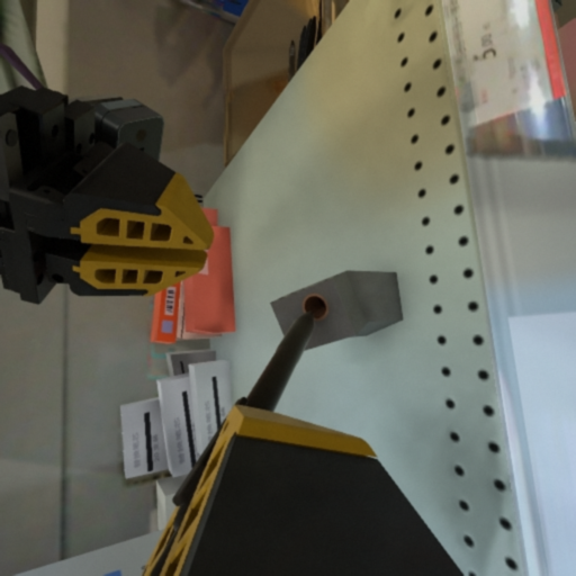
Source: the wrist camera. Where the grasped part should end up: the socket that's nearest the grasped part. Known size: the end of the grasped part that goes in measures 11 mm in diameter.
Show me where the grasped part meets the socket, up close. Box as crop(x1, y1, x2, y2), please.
crop(240, 250, 360, 370)
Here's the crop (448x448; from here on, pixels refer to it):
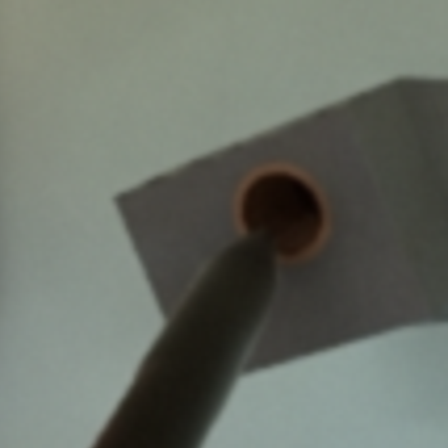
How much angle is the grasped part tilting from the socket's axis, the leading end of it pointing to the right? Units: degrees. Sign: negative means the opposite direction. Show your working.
Leading end at [264, 238]
50 mm back along its center line: [174, 396]
If it were straight, that would be at [100, 348]
The difference has a component of 71.1 px to the right
At about 7.63 px/mm, that's 71.1 / 7.63 = 9.3 mm
Its rear end leans asin(9.3 / 50) = 11° that way, so its leading end points to the left
So: -11
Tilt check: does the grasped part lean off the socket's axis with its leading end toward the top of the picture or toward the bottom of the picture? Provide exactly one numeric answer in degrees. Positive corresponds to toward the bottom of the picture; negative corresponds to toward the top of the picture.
-5
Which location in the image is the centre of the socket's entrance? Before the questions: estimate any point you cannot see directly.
[281, 214]
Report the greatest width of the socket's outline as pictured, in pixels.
88 px
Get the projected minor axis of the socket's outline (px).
77 px
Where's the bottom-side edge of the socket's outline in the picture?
[280, 256]
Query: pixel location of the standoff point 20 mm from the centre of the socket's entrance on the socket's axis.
[226, 249]
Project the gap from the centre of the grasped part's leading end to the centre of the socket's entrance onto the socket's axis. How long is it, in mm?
2.8 mm
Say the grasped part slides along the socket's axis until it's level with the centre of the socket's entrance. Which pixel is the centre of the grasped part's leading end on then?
[271, 233]
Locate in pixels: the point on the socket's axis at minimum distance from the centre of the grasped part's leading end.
[274, 219]
